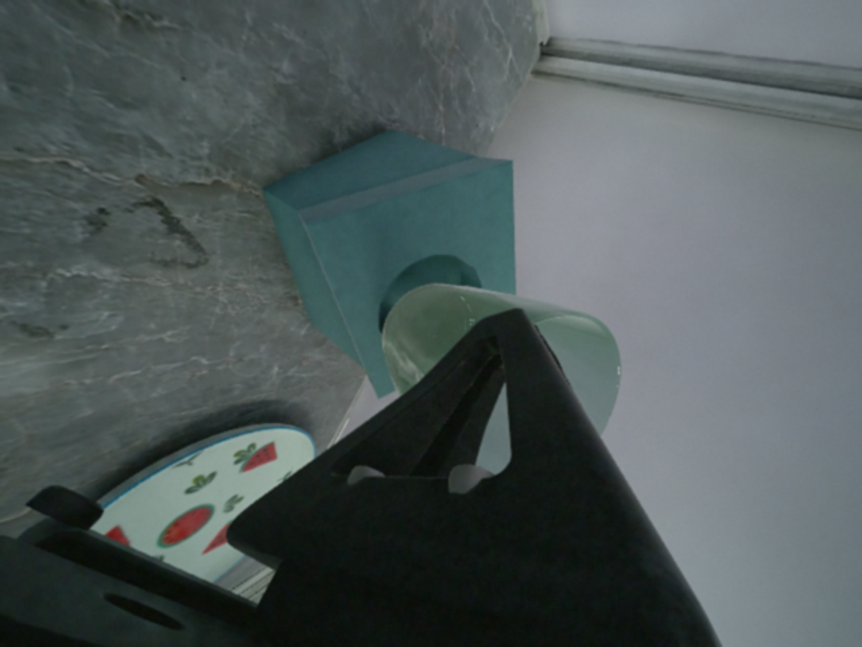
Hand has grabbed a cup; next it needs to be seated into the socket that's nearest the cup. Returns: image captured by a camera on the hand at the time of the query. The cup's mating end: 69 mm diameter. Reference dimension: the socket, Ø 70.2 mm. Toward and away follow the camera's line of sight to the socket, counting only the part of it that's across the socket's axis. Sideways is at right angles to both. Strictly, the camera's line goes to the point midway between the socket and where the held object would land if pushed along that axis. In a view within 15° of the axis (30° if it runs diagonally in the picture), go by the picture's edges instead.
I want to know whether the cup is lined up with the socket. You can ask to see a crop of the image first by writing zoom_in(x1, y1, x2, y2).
zoom_in(340, 190, 620, 470)
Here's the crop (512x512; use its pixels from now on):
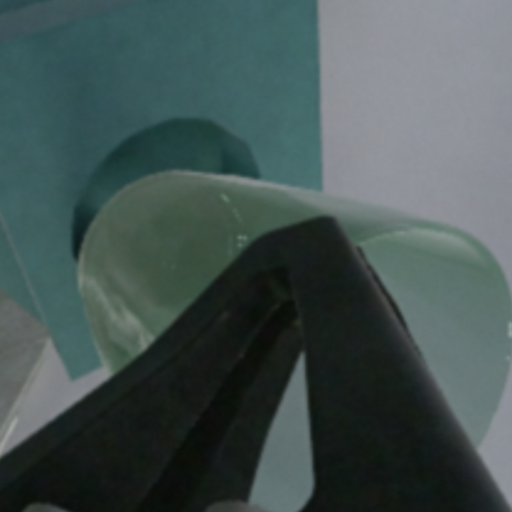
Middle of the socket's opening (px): (173, 220)
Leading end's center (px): (164, 259)
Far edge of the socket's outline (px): (223, 276)
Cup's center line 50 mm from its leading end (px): (246, 328)
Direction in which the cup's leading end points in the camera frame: [-0.42, -0.33, 0.84]
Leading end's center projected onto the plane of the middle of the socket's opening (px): (155, 249)
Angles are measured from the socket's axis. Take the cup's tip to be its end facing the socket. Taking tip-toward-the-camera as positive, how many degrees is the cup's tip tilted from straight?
-7 degrees
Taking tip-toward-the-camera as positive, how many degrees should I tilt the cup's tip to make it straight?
7 degrees
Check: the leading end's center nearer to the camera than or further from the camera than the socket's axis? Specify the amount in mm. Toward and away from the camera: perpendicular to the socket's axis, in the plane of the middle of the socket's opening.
Further, 3.6 mm
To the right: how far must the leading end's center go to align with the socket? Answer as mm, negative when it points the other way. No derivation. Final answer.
10.8
